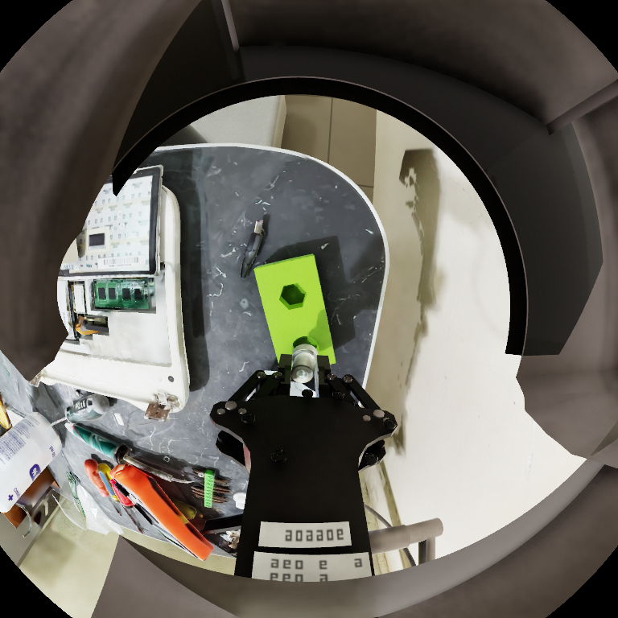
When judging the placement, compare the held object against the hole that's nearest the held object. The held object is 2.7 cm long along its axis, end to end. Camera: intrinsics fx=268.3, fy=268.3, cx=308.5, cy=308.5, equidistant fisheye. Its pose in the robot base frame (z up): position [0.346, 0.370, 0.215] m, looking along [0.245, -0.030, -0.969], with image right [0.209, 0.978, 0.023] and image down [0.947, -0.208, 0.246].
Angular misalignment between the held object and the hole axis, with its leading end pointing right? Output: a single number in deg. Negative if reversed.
+1

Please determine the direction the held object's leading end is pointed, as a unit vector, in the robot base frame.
[-0.17, 0.05, -0.98]

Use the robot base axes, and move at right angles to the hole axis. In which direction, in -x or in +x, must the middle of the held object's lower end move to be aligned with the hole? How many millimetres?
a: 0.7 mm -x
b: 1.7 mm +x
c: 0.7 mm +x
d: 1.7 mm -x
b

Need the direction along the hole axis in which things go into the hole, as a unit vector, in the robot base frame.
[0.00, 0.00, -1.00]

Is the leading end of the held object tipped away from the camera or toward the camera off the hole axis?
toward

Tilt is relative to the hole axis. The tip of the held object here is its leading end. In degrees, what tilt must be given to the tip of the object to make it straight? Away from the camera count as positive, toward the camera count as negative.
+10°

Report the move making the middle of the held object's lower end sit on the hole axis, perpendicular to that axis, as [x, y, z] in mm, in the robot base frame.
[1.7, 0.0, 0.0]
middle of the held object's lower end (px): [305, 354]
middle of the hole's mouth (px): [305, 349]
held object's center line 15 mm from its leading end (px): [305, 366]
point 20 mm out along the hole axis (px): [305, 359]
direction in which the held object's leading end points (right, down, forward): [-0.01, -0.41, 0.91]
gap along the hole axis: 14.6 mm
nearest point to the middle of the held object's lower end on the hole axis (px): [305, 356]
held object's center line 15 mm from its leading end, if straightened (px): [305, 363]
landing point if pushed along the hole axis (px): [304, 347]
